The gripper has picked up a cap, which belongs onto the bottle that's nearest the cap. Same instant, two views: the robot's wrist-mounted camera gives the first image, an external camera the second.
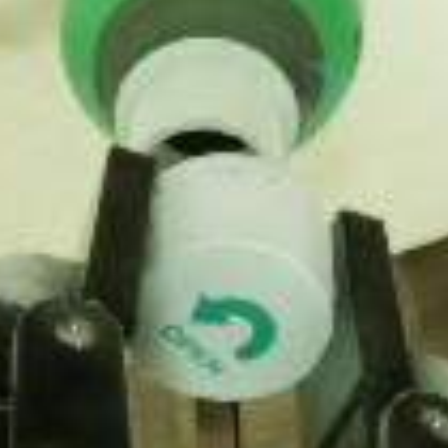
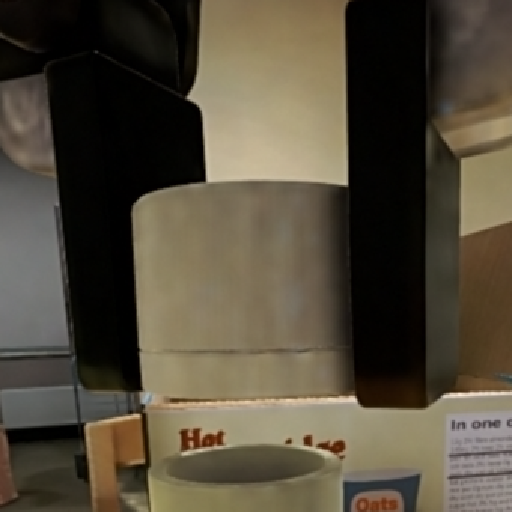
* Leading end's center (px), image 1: (228, 237)
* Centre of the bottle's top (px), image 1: (203, 186)
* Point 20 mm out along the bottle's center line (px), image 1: (199, 264)
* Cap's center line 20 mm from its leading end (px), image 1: (226, 326)
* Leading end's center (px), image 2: (271, 382)
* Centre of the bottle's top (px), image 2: (246, 462)
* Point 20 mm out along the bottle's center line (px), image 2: (239, 306)
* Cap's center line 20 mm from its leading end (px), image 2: (263, 212)
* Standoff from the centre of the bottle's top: 10.6 mm
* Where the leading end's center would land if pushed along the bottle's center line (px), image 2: (274, 465)
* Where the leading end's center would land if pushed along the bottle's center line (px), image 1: (228, 197)

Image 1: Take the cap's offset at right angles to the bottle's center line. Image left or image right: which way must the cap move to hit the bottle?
Image left

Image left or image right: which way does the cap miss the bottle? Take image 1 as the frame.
Image right

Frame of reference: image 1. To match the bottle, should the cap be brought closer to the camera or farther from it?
Closer
